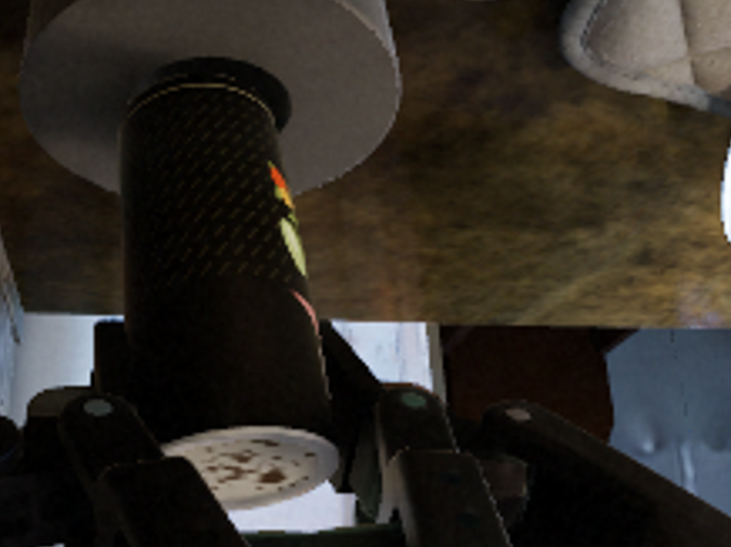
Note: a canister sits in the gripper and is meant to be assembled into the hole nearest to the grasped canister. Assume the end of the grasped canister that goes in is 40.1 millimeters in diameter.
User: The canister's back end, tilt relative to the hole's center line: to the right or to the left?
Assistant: Right

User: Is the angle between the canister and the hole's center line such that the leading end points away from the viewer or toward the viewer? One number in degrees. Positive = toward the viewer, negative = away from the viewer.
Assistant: -9.8
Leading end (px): [196, 131]
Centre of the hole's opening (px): [210, 110]
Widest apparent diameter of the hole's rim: 163 px
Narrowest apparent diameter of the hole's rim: 99 px
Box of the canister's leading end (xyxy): [117, 71, 273, 184]
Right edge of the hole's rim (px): [291, 110]
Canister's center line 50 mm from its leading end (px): [218, 295]
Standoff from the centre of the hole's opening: 6.6 mm
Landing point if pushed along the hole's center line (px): [195, 111]
